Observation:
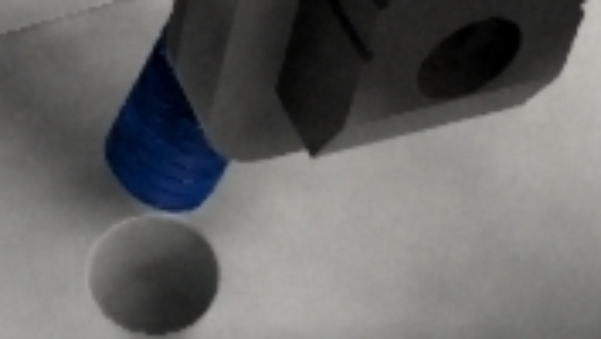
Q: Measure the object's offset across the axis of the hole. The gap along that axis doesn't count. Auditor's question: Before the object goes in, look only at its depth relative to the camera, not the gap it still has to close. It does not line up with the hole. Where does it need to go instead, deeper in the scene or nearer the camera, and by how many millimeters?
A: Nearer the camera, 4.7 mm
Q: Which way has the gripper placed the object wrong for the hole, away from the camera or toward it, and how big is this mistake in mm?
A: Away from the camera, 4.7 mm.
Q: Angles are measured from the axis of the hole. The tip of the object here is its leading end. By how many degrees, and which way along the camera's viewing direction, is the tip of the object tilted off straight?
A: 12° toward the camera
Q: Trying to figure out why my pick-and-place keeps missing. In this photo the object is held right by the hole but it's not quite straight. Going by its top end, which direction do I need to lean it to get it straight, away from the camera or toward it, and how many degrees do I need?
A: Toward the camera, 12°
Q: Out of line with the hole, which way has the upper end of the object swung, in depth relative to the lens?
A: Away from the lens
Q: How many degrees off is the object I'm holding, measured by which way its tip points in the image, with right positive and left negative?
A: -18°
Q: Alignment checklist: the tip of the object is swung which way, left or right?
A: left
